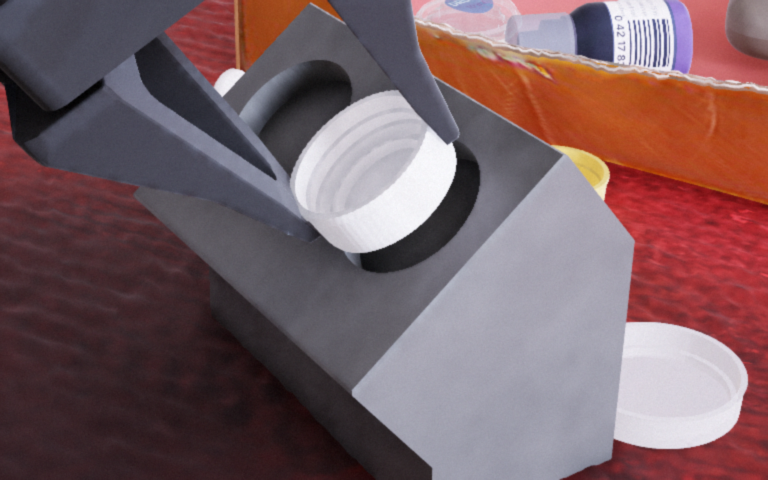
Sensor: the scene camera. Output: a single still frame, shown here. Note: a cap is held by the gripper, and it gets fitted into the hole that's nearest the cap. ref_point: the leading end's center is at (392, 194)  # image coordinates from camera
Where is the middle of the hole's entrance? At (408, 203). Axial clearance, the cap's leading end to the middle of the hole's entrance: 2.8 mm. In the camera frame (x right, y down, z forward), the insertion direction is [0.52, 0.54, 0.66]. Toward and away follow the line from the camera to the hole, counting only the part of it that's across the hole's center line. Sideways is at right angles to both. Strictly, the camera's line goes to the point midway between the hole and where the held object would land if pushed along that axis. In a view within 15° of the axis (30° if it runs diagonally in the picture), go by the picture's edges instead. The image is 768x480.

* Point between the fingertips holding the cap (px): (377, 174)
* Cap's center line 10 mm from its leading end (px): (366, 164)
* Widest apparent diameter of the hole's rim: 163 px
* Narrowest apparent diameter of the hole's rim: 107 px
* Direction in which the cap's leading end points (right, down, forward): [0.55, 0.61, 0.58]
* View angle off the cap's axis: 55.7 degrees
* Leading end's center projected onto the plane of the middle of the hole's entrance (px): (399, 201)
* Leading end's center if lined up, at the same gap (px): (401, 196)
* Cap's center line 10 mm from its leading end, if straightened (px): (368, 167)

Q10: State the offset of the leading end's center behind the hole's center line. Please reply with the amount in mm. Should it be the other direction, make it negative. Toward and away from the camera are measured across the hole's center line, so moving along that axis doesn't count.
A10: 2.4

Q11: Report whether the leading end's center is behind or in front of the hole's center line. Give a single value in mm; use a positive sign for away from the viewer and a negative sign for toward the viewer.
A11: 2.4

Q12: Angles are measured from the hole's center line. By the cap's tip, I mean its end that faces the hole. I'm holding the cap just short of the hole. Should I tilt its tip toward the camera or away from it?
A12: Away from the camera.

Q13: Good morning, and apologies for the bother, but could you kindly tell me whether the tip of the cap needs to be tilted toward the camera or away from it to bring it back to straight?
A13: Away

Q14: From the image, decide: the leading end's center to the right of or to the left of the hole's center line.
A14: Left
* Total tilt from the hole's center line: 6.1 degrees
